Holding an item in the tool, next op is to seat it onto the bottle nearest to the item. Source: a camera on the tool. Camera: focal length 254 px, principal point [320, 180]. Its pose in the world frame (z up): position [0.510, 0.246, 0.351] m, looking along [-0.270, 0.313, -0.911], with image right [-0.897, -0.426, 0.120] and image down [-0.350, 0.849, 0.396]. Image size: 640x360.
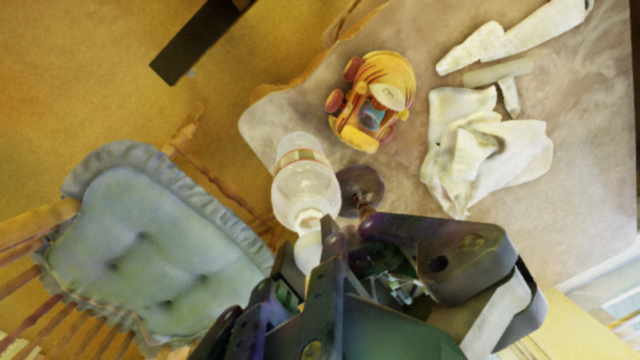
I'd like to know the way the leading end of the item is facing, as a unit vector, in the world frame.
[0.01, 0.01, -1.00]
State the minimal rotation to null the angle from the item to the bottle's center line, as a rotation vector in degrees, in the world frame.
[-1, 0, 0]
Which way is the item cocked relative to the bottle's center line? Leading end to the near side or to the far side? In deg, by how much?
0°
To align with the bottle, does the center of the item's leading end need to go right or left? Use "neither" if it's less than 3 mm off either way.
neither
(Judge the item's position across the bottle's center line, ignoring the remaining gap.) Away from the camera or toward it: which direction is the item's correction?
Away from the camera.
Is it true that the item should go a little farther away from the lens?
Yes
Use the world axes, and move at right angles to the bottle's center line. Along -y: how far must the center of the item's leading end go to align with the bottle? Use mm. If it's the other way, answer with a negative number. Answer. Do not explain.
-4
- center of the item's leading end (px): [316, 249]
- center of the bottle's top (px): [311, 227]
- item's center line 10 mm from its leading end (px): [318, 259]
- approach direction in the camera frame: [-0.12, -0.40, 0.91]
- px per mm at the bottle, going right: 1.4
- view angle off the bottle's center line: 34°
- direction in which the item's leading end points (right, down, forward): [-0.13, -0.39, 0.91]
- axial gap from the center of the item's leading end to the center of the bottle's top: 30 mm
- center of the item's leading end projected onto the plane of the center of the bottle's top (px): [312, 223]
